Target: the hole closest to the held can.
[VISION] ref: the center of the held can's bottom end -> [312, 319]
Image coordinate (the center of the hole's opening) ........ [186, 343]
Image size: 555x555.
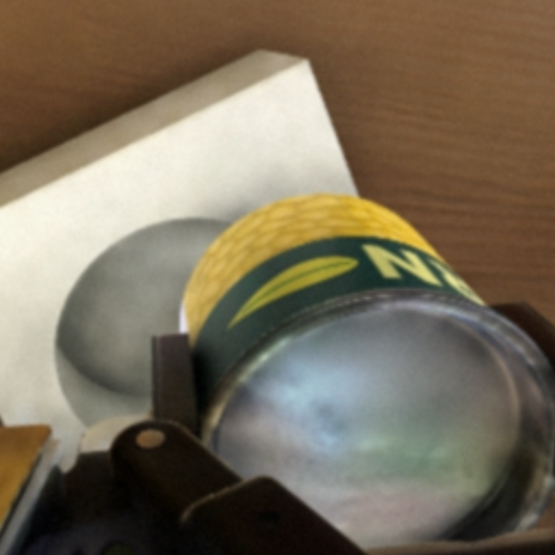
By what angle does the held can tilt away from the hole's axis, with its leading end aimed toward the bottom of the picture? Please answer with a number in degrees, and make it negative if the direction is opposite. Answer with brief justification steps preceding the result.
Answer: Leading end at [312, 319]
50 mm back along its center line: [372, 447]
If it were straight, that would be at [415, 425]
The difference has a component of 18.4 px toward the bottom of the picture
At about 5.01 px/mm, that's 18.4 / 5.01 = 3.7 mm
Its back end leans asin(3.7 / 50) = 4° that way, so its leading end points toward the top of the picture
=> -4
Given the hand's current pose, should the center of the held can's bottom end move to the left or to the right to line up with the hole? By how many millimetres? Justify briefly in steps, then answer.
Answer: Leading end at [312, 319], hole at [186, 343]
Gap along the axis ≈ 12.5 mm
Pushed straight in, it lands at [294, 300]
Its miss has a component of 108.0 px to the right
Scale that way ≈ 3.89 px/mm
Offset = 108.0 / 3.89 = 27.8 mm
=> 27.8 mm left
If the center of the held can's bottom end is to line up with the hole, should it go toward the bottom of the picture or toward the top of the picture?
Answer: down
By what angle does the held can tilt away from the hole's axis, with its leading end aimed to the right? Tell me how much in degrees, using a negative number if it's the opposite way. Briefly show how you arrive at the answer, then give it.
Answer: Leading end at [312, 319]
50 mm back along its center line: [372, 447]
If it were straight, that would be at [415, 425]
The difference has a component of 40.5 px to the left
At about 5.19 px/mm, that's 40.5 / 5.19 = 7.8 mm
Its back end leans asin(7.8 / 50) = 9° that way, so its leading end points to the right
=> +9
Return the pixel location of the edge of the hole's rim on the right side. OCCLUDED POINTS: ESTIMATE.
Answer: [309, 330]
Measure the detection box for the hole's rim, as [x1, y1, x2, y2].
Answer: [55, 217, 308, 459]
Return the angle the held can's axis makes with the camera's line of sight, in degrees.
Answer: 30
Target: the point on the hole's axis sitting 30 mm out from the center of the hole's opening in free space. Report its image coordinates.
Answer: [218, 400]
